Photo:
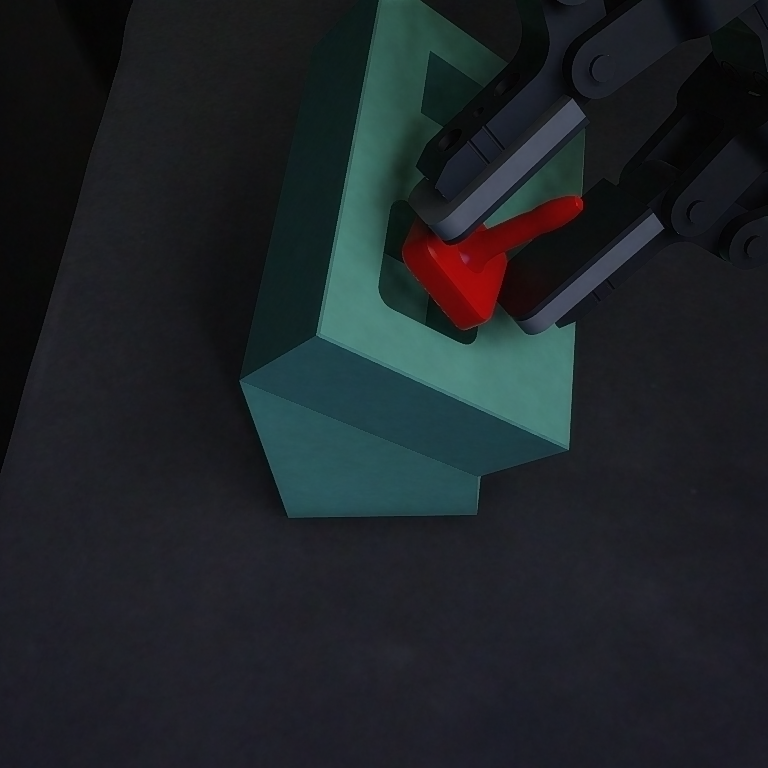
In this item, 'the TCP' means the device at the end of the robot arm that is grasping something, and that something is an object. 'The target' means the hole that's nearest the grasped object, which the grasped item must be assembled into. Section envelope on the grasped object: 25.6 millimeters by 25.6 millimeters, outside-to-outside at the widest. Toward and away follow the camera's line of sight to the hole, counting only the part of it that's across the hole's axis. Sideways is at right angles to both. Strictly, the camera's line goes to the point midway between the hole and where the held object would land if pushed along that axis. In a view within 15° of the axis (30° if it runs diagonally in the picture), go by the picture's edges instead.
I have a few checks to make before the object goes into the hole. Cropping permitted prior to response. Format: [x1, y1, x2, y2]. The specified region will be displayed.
[280, 180, 590, 490]
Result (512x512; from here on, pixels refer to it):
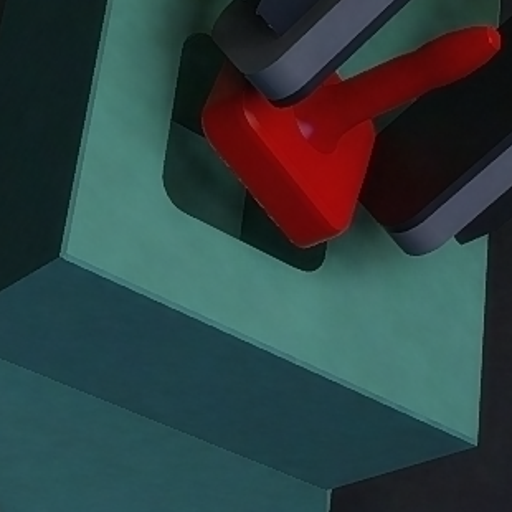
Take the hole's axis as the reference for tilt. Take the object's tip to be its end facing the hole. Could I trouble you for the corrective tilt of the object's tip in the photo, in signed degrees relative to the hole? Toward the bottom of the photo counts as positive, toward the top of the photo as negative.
+5°
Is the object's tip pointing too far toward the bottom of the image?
No
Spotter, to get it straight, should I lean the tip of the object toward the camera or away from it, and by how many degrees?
Away from the camera, 11°
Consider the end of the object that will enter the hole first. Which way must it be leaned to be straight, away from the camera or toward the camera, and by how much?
Away from the camera, 11°
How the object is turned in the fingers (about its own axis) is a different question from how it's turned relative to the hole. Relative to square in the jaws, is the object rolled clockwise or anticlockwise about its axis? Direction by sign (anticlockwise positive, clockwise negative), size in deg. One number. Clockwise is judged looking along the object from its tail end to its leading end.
-7
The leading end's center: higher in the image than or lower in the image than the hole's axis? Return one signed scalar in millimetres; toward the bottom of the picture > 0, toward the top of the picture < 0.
-0.5
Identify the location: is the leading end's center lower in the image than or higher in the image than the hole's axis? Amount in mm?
Higher, 0.5 mm
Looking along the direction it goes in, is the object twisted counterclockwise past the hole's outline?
No.
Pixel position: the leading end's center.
(270, 138)
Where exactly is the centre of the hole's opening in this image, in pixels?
(255, 152)
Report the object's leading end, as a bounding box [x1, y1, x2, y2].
[190, 19, 340, 261]
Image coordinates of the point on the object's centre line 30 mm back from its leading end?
(453, 56)
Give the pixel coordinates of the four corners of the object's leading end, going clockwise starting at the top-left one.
(240, 19), (340, 147), (301, 261), (190, 128)
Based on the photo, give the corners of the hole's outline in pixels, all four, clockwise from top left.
(186, 21), (340, 109), (323, 281), (158, 200)
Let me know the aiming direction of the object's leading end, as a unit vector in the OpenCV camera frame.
[-0.74, 0.27, 0.61]
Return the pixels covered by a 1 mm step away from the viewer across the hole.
4.8
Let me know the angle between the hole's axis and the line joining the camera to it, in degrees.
47 deg
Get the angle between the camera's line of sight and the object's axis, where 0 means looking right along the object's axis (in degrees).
58 deg
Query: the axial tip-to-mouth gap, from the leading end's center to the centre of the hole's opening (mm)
4.4 mm
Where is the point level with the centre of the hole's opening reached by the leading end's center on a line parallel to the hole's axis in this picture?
(250, 150)
